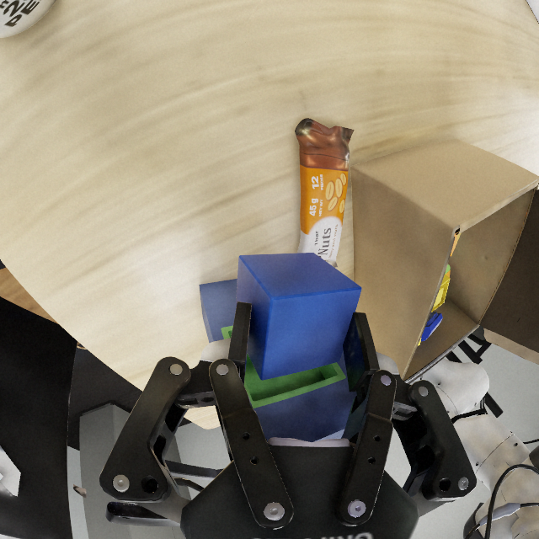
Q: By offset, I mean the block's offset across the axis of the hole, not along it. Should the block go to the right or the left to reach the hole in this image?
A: The left
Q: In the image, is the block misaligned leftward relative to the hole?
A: No
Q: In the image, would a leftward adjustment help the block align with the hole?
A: Yes
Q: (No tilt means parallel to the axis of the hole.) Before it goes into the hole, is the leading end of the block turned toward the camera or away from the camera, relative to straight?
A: toward
